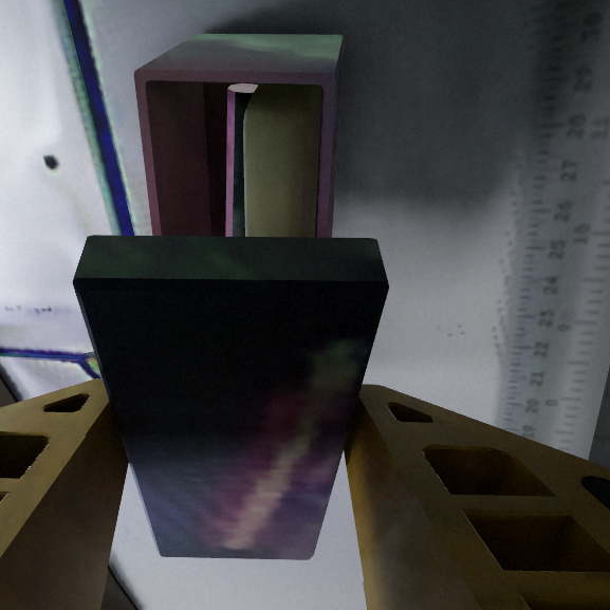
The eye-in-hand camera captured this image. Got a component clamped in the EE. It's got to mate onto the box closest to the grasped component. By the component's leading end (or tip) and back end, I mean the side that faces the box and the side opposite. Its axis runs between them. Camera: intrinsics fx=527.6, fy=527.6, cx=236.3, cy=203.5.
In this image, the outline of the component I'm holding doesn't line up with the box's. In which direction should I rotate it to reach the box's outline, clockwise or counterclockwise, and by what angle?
Counterclockwise, 3°.
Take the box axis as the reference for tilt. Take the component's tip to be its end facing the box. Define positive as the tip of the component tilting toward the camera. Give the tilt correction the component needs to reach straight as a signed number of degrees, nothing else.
-11
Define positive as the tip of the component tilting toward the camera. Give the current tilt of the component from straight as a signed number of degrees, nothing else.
11
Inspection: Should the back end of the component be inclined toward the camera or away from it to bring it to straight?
The back end should be inclined 11° toward the camera.
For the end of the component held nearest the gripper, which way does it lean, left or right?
right
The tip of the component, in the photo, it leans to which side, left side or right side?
left
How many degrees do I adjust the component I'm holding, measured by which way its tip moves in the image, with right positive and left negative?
13°
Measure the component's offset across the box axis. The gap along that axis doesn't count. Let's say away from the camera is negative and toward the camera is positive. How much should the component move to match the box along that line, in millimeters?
+13.5 mm
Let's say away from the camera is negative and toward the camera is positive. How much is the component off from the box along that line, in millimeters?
-13.5 mm
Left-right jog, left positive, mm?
5.3 mm
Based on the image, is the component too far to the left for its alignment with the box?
No
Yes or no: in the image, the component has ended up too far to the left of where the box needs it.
No
